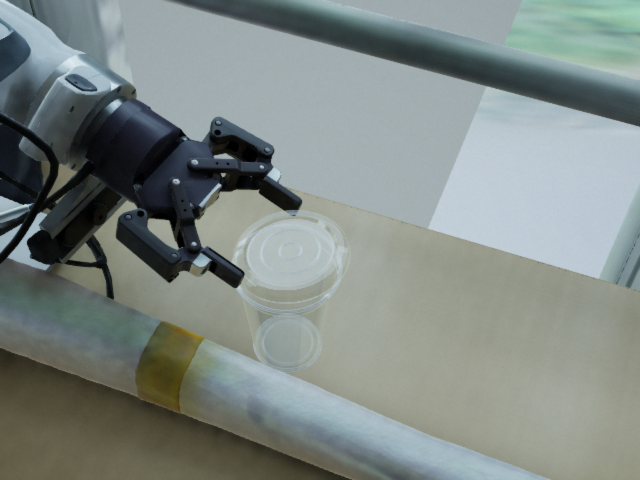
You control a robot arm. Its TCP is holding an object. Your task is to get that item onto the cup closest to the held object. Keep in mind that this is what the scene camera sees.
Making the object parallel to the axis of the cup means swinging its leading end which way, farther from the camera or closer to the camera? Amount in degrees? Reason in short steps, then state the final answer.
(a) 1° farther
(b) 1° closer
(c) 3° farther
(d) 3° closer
Leading end at (291,257)
10 mm back along its center line: (290,249)
If it were straight, that would be at (291,250)
The difference has a component of 0.6 px farther from the camera
At about 0.96 px/mm, that's 0.6 / 0.96 = 0.6 mm
Its back end leans asin(0.6 / 10) = 3° that way, so its leading end points closer to the camera
=> c
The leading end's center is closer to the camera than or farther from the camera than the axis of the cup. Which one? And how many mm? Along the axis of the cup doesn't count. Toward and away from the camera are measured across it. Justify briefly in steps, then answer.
Leading end at (291,257), cup at (286,266)
Gap along the axis ≈ 13.7 mm
Pushed straight on, it lands at (291,267)
Its miss has a component of 1.7 px closer to the camera
Scale that way ≈ 0.95 px/mm
Offset = 1.7 / 0.95 = 1.8 mm
=> closer, 1.8 mm
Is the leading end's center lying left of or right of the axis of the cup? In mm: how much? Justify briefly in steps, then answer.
Leading end at (291,257), cup at (286,266)
Gap along the axis ≈ 13.7 mm
Pushed straight on, it lands at (291,267)
Its miss has a component of 5.0 px right
Scale that way ≈ 1.2 px/mm
Offset = 5.0 / 1.2 = 4.2 mm
=> right, 4.2 mm
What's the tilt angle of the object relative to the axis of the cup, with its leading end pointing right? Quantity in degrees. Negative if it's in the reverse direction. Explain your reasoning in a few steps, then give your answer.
Leading end at (291,257)
10 mm back along its center line: (290,249)
If it were straight, that would be at (291,250)
The difference has a component of 1.3 px left
At about 1.23 px/mm, that's 1.3 / 1.23 = 1.1 mm
Its back end leans asin(1.1 / 10) = 6° that way, so its leading end points right
=> +6
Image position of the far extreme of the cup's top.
(286,223)
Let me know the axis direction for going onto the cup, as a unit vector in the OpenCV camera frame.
[-0.02, 0.63, 0.77]
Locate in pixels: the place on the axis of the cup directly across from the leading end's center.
(286,256)
